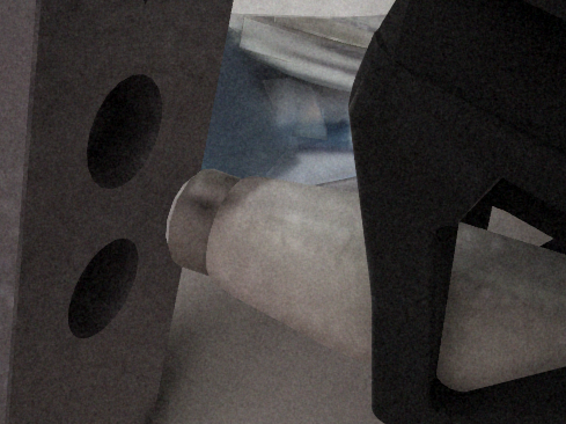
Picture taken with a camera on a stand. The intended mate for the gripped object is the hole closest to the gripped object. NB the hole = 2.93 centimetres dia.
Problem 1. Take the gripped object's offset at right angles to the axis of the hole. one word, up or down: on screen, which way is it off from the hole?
down

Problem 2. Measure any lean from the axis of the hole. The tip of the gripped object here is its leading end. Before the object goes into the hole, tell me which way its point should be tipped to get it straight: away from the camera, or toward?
Toward

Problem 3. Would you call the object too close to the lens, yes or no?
Yes

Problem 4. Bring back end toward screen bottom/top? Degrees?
Toward screen bottom, 4°
